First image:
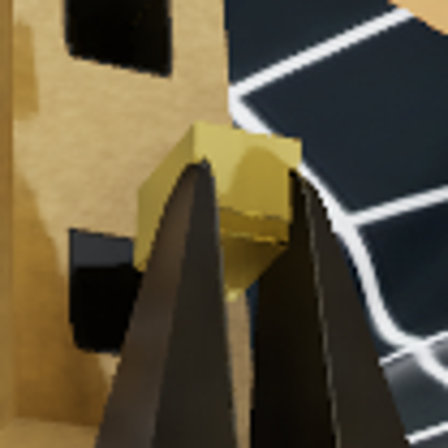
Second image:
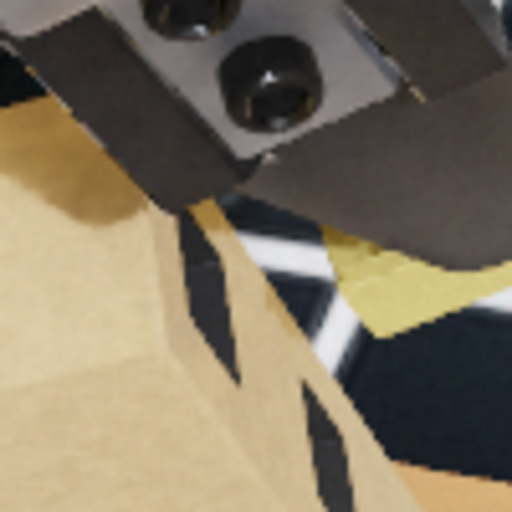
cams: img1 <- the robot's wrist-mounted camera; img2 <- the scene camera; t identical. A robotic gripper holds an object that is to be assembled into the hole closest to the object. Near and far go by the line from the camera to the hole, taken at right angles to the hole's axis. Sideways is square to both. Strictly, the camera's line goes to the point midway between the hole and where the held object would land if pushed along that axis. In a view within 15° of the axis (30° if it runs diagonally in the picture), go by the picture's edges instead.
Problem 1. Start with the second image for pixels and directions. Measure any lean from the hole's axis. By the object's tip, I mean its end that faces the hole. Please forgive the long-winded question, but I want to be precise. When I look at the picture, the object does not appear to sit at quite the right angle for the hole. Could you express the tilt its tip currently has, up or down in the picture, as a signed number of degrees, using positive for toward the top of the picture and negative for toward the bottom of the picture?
-7.0°
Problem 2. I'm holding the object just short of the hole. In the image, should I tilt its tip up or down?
Up
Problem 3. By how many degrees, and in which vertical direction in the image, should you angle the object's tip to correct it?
7.0° up
